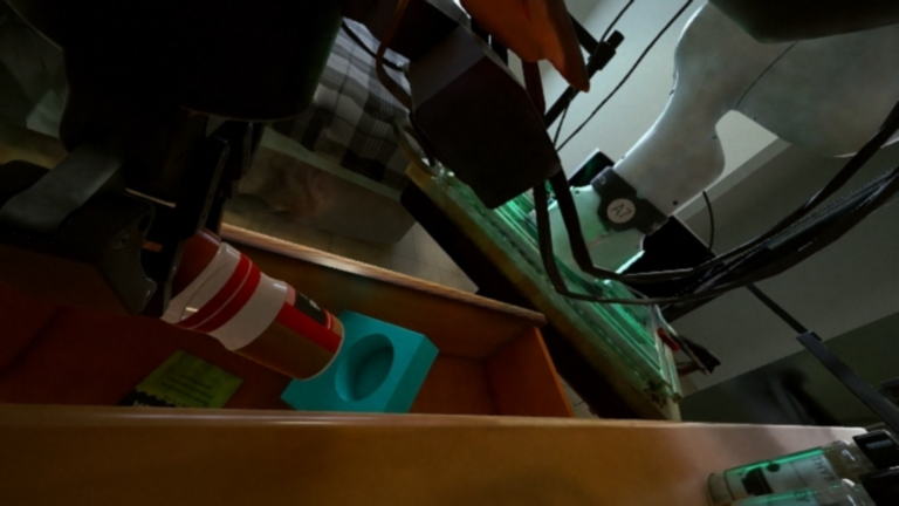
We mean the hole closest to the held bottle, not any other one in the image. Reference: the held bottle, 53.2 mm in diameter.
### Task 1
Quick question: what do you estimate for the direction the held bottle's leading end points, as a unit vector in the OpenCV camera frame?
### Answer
[0.42, 0.61, 0.67]

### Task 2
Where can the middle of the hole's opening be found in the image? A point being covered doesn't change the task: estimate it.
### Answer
[364, 364]

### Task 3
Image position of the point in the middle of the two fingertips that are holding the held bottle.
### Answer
[170, 270]

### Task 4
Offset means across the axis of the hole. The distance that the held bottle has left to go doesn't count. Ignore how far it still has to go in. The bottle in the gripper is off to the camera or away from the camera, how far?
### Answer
Away from the camera, 26.8 mm.

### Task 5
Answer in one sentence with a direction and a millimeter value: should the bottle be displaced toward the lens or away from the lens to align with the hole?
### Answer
It should be displaced 26.8 mm toward the lens.

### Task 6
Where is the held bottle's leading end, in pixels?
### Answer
[319, 348]

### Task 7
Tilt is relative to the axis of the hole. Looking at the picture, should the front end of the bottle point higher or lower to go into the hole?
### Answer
lower

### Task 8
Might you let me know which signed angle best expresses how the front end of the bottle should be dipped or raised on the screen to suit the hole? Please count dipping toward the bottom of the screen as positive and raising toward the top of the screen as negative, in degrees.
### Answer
+3.1°

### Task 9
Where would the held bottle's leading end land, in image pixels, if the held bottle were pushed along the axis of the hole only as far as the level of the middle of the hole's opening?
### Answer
[340, 362]

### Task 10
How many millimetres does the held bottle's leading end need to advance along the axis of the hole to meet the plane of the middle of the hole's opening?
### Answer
26.9 mm

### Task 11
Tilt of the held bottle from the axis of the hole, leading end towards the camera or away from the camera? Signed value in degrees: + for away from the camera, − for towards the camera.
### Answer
0.9

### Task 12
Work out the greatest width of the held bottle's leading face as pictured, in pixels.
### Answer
69

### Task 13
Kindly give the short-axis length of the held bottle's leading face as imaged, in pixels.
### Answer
37
